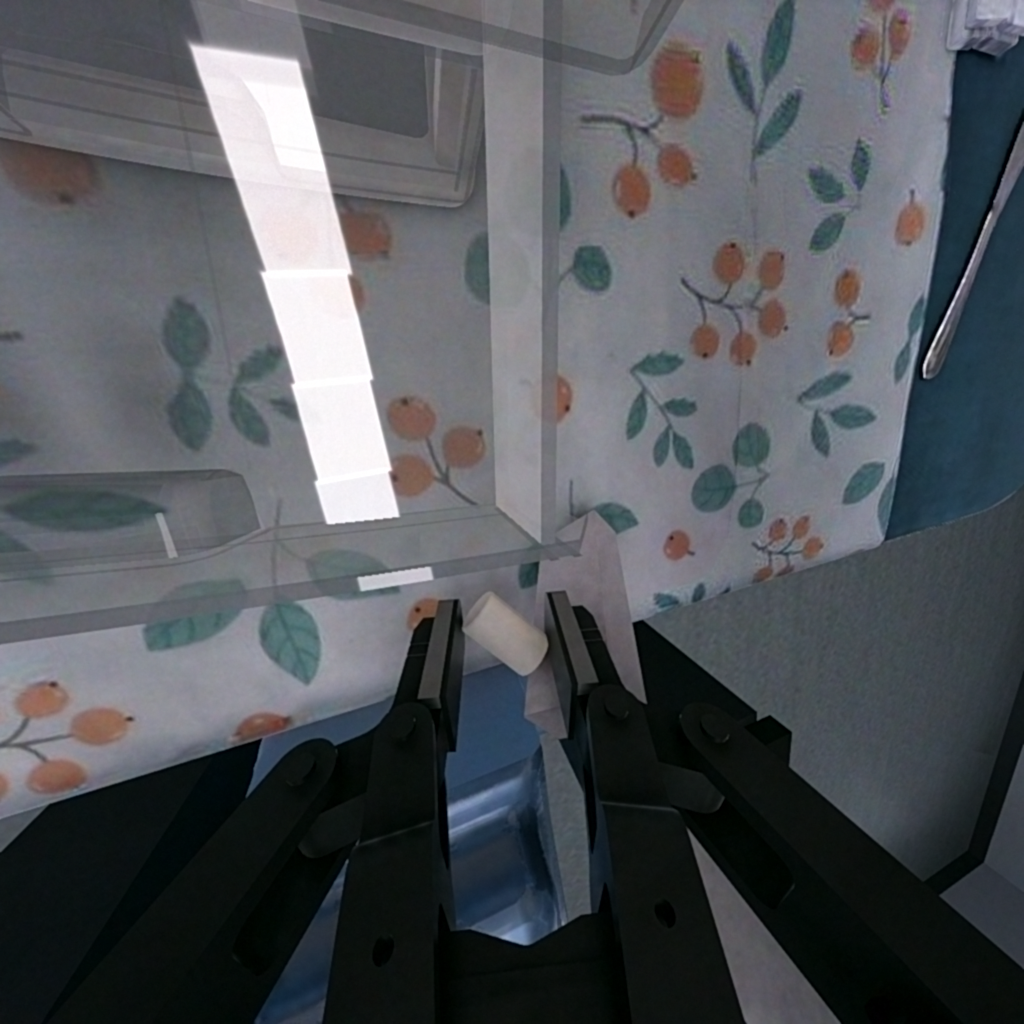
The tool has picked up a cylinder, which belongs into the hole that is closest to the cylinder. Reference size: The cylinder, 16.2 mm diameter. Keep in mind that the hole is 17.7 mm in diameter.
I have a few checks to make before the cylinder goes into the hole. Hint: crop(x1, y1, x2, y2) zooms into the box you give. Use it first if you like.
crop(470, 580, 620, 730)
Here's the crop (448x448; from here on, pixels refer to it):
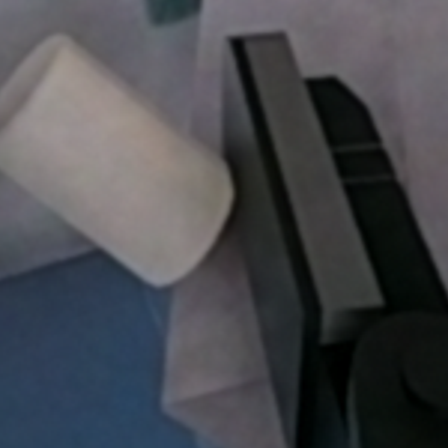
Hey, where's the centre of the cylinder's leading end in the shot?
(191, 224)
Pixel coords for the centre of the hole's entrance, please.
(267, 219)
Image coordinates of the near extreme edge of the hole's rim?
(310, 250)
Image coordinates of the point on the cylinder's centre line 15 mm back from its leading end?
(95, 149)
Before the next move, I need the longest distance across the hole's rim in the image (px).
148
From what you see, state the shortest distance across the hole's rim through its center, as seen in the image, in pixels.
98
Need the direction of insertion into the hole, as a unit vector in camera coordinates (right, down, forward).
[0.69, 0.64, 0.34]
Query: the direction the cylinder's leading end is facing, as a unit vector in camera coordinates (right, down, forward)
[0.76, 0.64, 0.12]
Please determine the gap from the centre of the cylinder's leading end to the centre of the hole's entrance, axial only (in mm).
9
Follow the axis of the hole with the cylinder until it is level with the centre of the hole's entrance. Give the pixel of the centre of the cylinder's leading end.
(242, 261)
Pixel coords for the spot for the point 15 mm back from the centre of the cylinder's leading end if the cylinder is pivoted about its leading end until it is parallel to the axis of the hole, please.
(104, 160)
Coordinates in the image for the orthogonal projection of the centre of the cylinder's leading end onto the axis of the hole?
(217, 182)
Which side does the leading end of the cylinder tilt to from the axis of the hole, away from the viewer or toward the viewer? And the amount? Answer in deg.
14 degrees toward
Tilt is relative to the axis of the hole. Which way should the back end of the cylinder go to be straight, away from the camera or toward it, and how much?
Toward the camera, 14 degrees.
